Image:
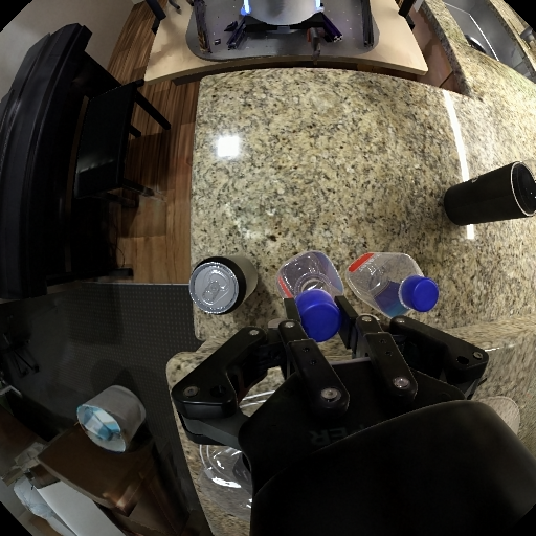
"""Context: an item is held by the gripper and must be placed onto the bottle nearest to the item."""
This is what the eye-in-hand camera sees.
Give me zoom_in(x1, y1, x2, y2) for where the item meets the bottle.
zoom_in(260, 240, 370, 350)
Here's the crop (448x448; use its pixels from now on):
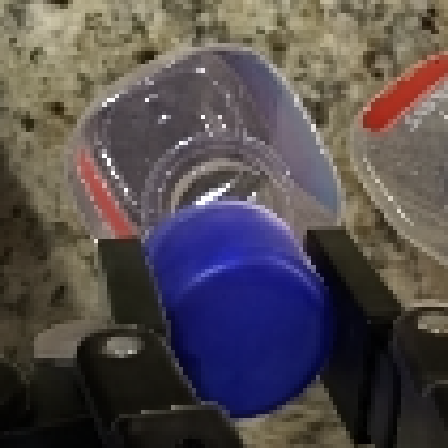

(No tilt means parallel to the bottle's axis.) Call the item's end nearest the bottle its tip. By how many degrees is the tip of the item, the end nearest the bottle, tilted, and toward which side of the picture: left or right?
5.1° to the left

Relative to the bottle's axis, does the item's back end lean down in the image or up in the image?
down

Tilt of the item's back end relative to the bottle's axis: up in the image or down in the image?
down

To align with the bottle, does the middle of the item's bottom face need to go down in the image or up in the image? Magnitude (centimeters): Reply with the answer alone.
0.64 cm up

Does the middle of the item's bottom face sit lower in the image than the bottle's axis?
yes
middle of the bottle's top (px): (229, 223)
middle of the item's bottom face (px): (218, 281)
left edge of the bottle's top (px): (163, 223)
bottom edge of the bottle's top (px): (227, 288)
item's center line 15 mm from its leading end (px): (235, 320)
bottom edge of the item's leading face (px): (212, 359)
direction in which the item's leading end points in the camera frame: [-0.01, -0.26, 0.97]
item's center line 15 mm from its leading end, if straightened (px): (227, 302)
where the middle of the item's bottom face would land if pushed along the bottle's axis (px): (207, 256)
